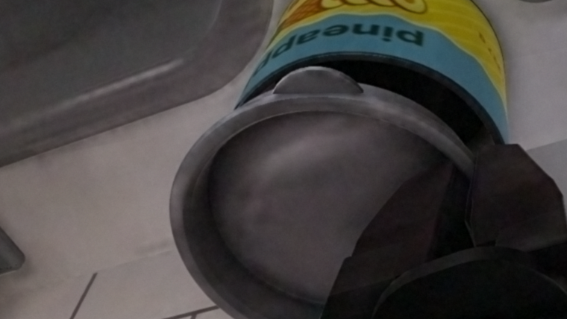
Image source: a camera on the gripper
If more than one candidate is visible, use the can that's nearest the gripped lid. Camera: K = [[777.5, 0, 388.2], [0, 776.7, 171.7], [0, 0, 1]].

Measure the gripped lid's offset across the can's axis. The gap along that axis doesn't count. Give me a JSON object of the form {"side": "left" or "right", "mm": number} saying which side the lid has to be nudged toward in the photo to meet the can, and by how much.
{"side": "right", "mm": 3.8}

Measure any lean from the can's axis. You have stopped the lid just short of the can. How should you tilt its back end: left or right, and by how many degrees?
Left, 2°
